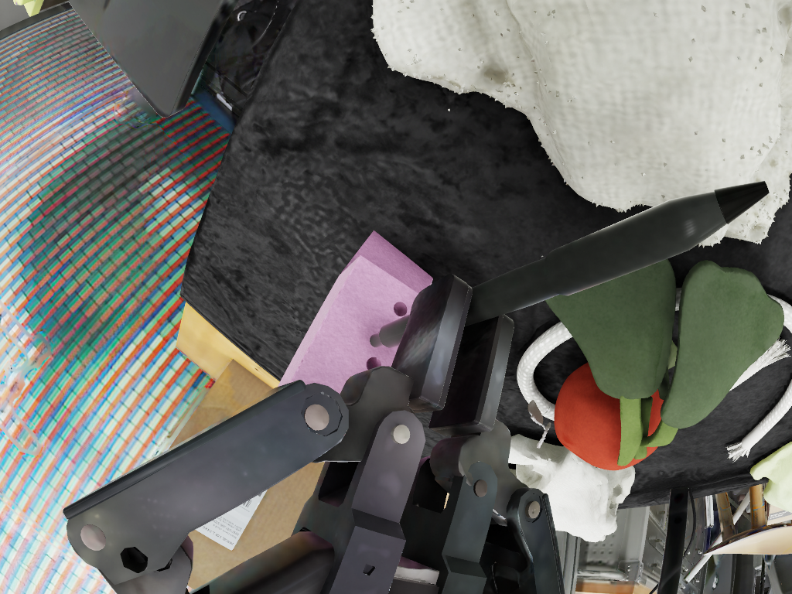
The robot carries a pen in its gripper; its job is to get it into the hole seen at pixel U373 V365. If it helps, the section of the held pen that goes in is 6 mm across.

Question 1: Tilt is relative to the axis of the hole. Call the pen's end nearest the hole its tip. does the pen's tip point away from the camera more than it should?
no

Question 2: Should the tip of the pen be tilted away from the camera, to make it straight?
Yes

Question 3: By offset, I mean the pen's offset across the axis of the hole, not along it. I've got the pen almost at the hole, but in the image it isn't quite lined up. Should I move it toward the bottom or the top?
bottom

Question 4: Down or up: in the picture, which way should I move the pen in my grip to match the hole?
down

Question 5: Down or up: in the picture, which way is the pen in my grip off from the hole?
up

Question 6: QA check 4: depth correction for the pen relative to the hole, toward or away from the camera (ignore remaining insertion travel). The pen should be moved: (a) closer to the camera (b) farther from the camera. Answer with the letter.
a

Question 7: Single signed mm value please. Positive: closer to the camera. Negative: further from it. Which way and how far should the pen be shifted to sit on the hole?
2.7
